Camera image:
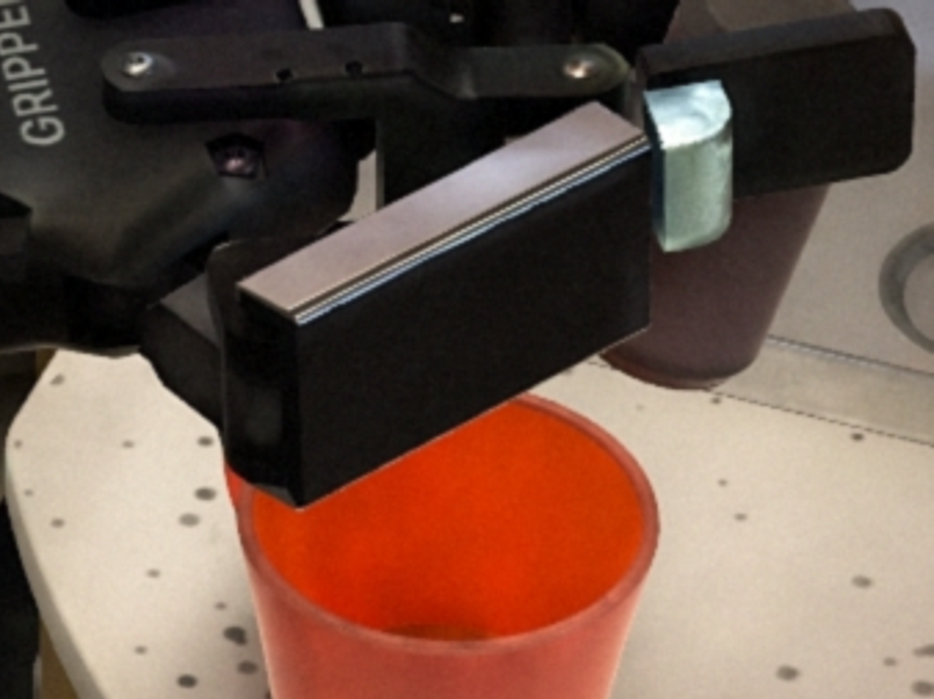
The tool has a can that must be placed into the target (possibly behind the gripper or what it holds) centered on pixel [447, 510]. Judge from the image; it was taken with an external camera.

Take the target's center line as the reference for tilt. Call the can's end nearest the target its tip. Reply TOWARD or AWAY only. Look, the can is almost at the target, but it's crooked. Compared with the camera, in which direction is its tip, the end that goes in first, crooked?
TOWARD
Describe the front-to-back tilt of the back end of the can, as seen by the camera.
Leaning away from the camera
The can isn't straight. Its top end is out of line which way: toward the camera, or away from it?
away
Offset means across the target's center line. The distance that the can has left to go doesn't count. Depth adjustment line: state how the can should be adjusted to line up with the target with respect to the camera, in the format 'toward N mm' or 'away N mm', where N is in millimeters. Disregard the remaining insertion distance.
toward 12.4 mm
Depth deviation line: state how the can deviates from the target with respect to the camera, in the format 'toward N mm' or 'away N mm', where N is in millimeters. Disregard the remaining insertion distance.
away 12.4 mm
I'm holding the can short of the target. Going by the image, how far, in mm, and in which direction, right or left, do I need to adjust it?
26.7 mm, left
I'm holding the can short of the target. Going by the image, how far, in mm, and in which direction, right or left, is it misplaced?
26.7 mm, right
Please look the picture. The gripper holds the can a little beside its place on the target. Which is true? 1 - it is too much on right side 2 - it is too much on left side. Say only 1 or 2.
1
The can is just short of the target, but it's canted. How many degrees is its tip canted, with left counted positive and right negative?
+15°
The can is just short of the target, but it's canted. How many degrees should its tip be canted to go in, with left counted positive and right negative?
-15°
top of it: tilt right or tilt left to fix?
left
